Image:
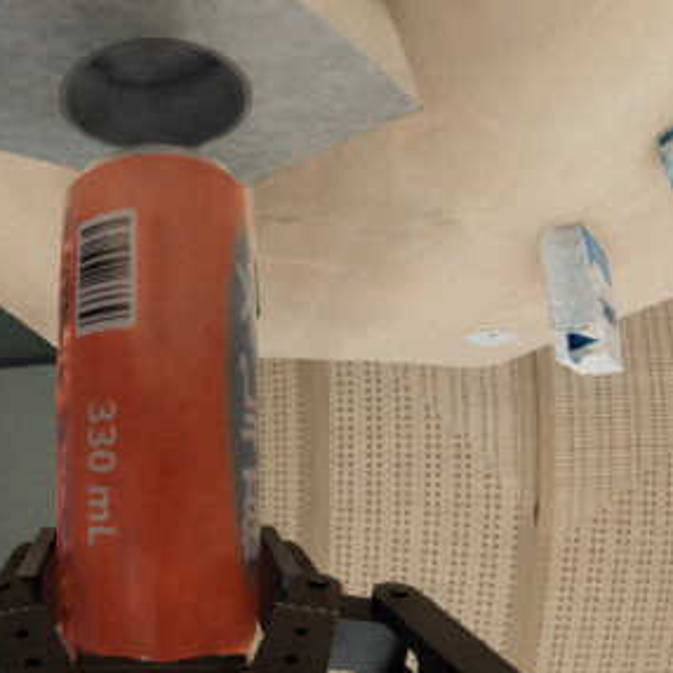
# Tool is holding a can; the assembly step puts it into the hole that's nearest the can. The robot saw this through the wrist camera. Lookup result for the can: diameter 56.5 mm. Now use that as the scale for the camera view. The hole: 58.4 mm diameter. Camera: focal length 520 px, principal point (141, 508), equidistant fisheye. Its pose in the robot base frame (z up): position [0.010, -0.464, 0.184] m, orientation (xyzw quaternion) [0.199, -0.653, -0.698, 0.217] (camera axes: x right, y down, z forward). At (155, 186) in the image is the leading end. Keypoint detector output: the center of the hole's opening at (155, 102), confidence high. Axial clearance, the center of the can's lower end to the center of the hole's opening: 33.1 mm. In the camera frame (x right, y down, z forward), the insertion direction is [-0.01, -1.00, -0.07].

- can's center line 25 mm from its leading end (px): (156, 255)
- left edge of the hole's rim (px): (66, 107)
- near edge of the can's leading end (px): (154, 141)
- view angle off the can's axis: 58 deg
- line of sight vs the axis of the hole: 49 deg
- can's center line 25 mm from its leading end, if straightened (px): (157, 256)
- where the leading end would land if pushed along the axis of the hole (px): (154, 109)

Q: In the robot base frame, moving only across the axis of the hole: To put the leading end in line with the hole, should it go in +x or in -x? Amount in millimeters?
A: 2 mm +x

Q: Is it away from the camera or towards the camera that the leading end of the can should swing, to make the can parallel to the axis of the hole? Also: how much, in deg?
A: 1 deg towards

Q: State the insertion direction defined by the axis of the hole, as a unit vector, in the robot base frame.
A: [0.00, 0.00, -1.00]

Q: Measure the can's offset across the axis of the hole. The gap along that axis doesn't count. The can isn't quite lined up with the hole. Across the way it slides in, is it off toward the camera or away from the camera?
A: away

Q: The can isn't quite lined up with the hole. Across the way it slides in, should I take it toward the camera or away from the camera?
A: toward

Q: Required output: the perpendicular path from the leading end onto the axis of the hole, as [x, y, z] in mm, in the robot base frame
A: [1.9, -3.4, 0.0]
